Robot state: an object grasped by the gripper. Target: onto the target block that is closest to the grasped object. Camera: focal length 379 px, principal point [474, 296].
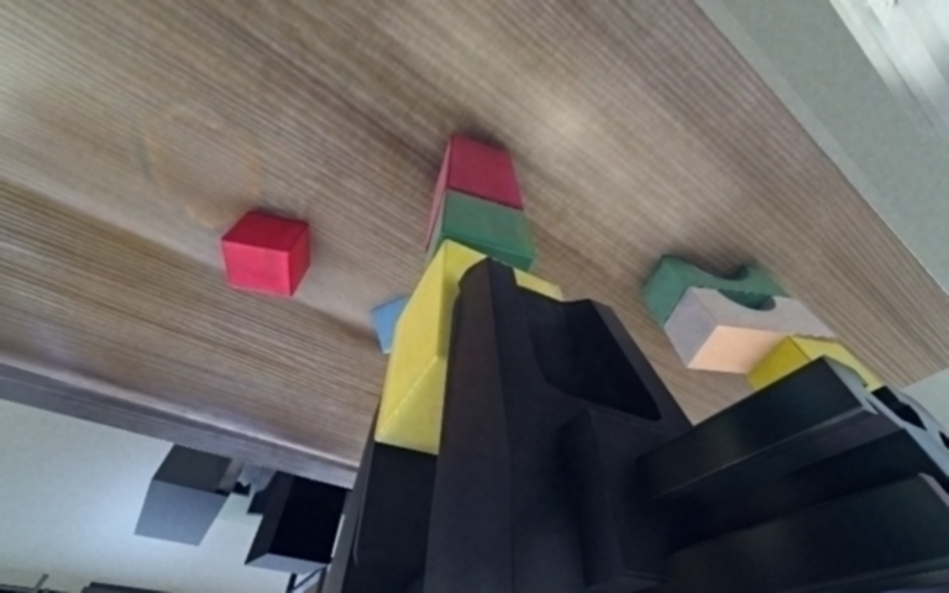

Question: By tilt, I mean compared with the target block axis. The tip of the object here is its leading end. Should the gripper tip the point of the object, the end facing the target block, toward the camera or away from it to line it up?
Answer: Away from it
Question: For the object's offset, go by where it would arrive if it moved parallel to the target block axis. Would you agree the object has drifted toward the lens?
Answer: Yes
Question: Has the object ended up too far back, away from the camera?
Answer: No
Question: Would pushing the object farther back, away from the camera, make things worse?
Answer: No
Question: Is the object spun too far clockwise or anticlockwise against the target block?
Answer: clockwise
